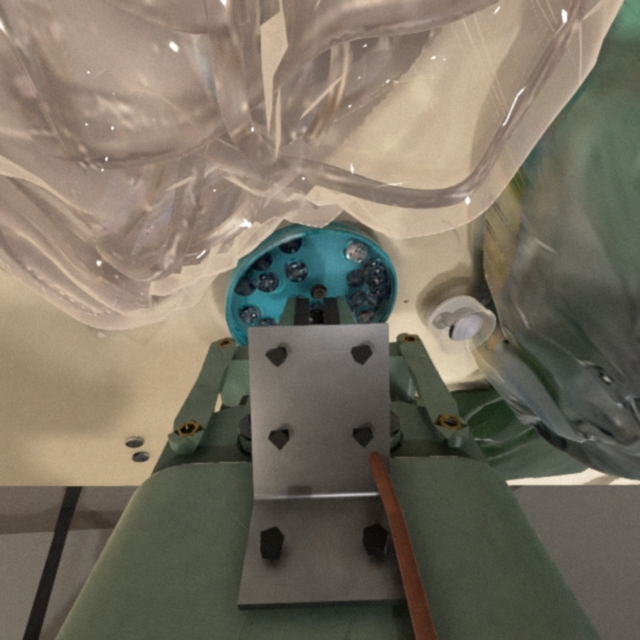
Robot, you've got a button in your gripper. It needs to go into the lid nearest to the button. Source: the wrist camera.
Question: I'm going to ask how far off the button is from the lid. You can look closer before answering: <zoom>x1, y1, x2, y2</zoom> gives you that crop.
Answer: <zoom>170, 100, 450, 380</zoom>
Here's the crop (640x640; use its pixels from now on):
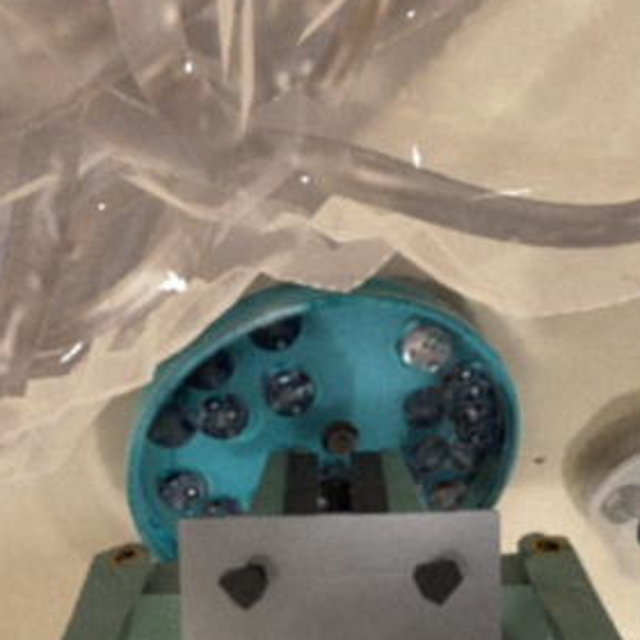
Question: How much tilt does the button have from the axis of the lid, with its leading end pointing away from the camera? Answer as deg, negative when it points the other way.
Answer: 12.7
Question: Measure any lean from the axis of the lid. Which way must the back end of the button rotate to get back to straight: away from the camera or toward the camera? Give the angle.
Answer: Away from the camera, 12.7°
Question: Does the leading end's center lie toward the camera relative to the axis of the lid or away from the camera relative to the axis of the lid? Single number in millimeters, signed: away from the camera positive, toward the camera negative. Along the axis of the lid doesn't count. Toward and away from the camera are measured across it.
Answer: 0.1
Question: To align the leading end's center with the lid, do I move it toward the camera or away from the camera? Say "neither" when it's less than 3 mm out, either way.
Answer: neither
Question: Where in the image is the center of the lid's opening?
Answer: [333, 482]
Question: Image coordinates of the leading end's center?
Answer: [334, 497]
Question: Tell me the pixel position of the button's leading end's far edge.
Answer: [341, 518]
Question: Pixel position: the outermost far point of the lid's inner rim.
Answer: [372, 595]
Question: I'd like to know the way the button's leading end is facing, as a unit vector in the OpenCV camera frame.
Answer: [-0.03, -0.54, 0.84]
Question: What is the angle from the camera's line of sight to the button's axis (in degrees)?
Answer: 32.5°
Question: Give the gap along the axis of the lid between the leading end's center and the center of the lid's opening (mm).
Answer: 5.5 mm
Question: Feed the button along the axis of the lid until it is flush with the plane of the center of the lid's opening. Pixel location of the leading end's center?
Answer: [330, 483]
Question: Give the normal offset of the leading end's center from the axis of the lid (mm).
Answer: 0.9 mm
